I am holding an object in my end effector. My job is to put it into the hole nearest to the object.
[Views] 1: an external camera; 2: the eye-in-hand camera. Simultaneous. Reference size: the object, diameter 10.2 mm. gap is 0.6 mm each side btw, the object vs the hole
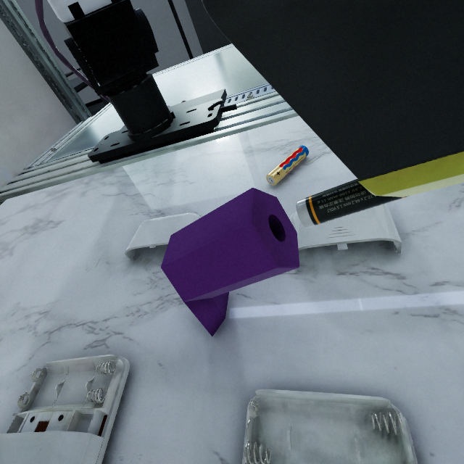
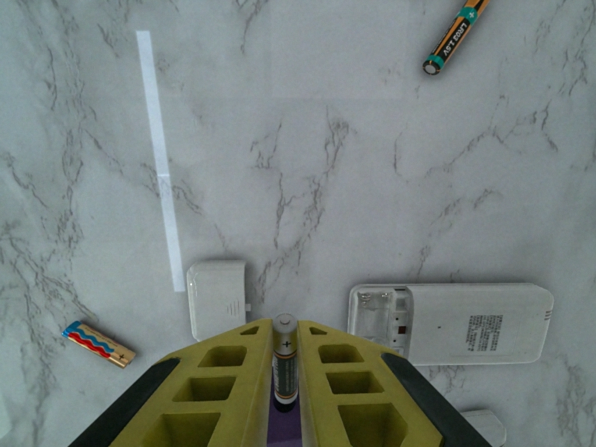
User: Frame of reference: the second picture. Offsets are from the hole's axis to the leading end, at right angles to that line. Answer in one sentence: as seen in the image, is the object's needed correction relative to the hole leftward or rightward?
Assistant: Its needed correction is leftward.
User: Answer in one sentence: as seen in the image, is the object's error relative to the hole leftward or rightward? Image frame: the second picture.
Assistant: Its error is rightward.
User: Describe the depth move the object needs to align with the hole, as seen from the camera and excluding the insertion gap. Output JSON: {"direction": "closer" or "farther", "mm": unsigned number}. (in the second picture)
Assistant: {"direction": "farther", "mm": 1.7}
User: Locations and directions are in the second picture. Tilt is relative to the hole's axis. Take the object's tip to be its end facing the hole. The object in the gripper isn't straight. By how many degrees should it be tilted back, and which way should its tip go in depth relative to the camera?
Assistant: 8°, tip away from the camera
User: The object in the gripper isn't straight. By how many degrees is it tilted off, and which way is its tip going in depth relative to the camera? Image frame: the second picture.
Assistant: 8°, tip toward the camera
